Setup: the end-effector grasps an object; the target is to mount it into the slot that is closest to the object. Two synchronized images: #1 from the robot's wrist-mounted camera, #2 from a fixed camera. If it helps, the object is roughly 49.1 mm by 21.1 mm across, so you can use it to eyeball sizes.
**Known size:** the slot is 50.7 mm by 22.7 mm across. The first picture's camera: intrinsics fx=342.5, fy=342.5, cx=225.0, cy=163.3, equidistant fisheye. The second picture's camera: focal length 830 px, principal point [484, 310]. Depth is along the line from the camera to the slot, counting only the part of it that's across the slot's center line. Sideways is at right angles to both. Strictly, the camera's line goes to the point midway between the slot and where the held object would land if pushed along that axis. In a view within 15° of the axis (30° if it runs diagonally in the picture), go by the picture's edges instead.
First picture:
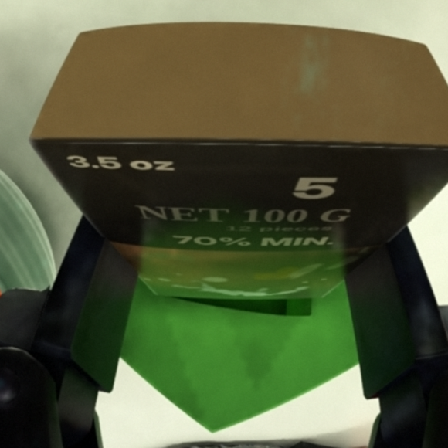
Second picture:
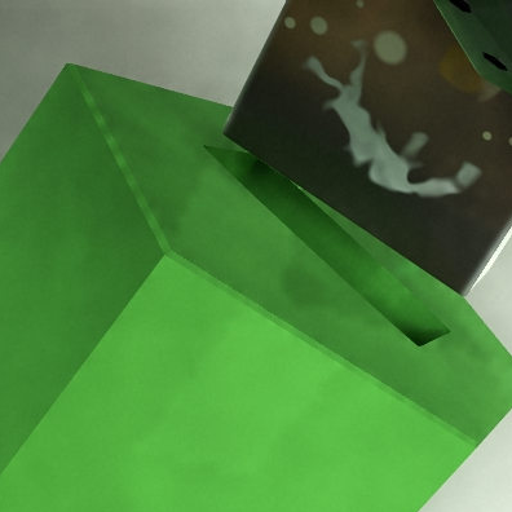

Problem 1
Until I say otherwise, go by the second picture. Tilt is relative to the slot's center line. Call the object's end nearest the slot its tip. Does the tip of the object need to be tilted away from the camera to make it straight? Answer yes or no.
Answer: no
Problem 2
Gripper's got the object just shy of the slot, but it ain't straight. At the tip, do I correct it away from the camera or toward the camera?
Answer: Toward
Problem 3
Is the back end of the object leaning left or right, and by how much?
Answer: Left, 8°
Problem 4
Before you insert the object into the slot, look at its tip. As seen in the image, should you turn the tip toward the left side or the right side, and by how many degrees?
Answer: The left side, 8 degrees
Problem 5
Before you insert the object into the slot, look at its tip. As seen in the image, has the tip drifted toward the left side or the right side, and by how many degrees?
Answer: The right side, 8 degrees
